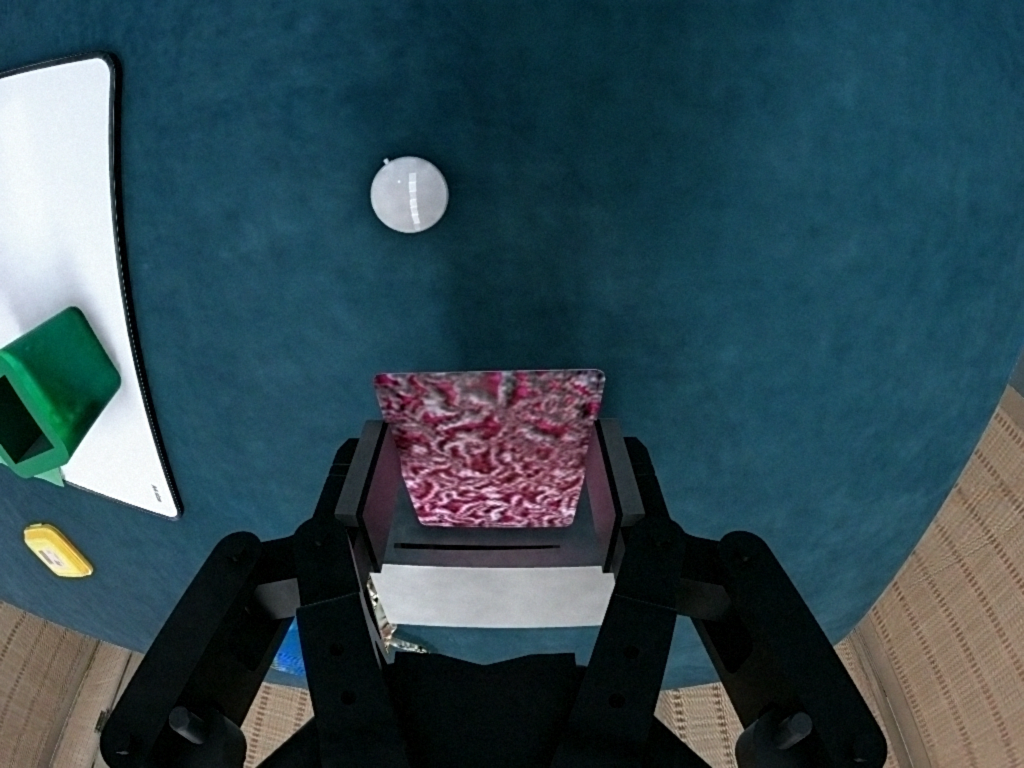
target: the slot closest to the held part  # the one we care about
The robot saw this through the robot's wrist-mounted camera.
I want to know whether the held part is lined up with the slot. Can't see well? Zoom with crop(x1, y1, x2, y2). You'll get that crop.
crop(240, 180, 690, 630)
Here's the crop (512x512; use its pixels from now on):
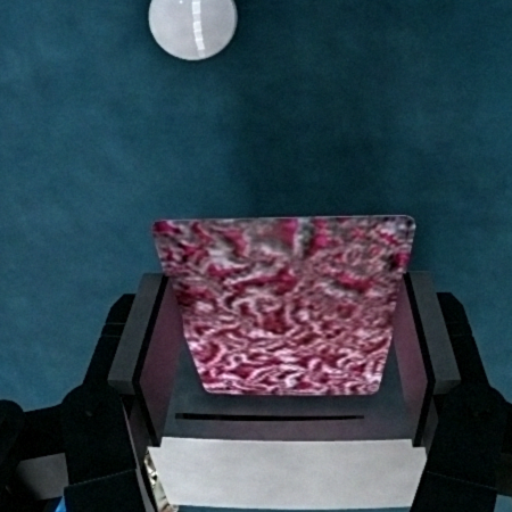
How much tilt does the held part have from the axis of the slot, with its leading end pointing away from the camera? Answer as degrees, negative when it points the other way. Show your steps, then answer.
Leading end at [291, 394]
50 mm back along its center line: [286, 311]
If it were straight, that would be at [287, 275]
The difference has a component of 31.6 px toward the camera
At about 2.45 px/mm, that's 31.6 / 2.45 = 12.9 mm
Its tail end leans asin(12.9 / 50) = 15° that way, so its leading end points away from the camera
=> +15
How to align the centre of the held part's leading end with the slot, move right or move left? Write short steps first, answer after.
Leading end at [291, 394], slot at [268, 418]
Gap along the axis ≈ 5.0 mm
Pushed straight in, it lands at [291, 403]
Its miss has a component of 23.8 px right
Scale that way ≈ 3.03 px/mm
Offset = 23.8 / 3.03 = 7.9 mm
=> left
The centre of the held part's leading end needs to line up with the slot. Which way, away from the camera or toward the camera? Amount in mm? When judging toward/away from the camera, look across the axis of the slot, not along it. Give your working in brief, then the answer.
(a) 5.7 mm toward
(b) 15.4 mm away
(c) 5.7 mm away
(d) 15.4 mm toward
Leading end at [291, 394], slot at [268, 418]
Gap along the axis ≈ 5.0 mm
Pushed straight in, it lands at [291, 403]
Its miss has a component of 13.3 px away from the camera
Scale that way ≈ 2.34 px/mm
Offset = 13.3 / 2.34 = 5.7 mm
=> a
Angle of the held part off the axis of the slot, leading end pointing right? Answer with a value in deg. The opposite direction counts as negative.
+1
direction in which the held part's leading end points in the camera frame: [0.00, 0.66, 0.75]
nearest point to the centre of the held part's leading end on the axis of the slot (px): [267, 409]
